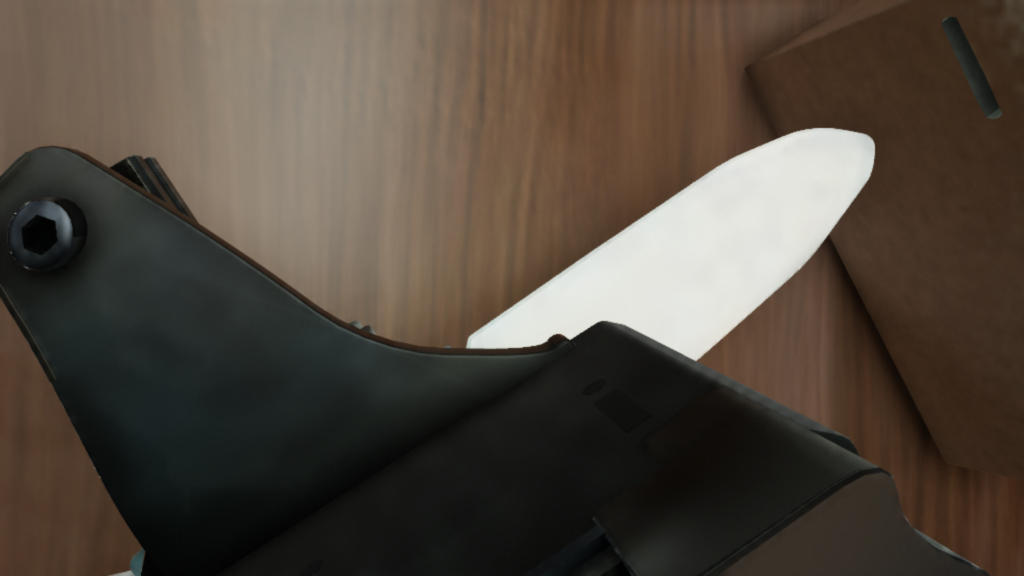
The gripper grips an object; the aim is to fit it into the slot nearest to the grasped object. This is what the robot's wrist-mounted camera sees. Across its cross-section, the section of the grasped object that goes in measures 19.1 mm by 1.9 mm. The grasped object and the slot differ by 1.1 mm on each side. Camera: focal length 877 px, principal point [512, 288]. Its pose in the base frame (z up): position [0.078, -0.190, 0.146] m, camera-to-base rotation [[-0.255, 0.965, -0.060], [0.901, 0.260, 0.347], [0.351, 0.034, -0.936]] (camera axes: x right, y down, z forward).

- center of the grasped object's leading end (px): [872, 142]
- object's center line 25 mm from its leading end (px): [764, 214]
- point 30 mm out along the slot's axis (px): [860, 146]
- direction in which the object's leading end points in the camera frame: [0.83, -0.53, 0.18]
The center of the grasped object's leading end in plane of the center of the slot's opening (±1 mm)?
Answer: no
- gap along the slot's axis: 27 mm
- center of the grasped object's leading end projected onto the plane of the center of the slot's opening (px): [971, 72]
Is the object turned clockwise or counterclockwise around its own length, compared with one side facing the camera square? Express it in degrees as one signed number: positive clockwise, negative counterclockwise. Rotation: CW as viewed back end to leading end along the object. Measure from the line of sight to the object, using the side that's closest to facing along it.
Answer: 13
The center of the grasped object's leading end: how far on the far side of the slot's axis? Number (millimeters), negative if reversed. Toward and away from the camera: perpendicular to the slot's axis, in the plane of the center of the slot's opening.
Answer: 1
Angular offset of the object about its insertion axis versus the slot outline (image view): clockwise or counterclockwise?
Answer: counterclockwise
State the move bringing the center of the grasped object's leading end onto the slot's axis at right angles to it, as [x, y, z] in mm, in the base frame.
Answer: [-0.5, -0.5, 0.4]
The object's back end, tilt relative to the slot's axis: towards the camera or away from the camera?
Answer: away
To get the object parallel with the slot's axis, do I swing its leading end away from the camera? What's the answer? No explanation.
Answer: yes
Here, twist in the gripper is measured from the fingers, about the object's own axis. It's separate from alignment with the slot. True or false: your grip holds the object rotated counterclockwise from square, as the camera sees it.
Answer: True
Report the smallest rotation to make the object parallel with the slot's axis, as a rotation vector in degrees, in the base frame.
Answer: [-4, -4, 0]
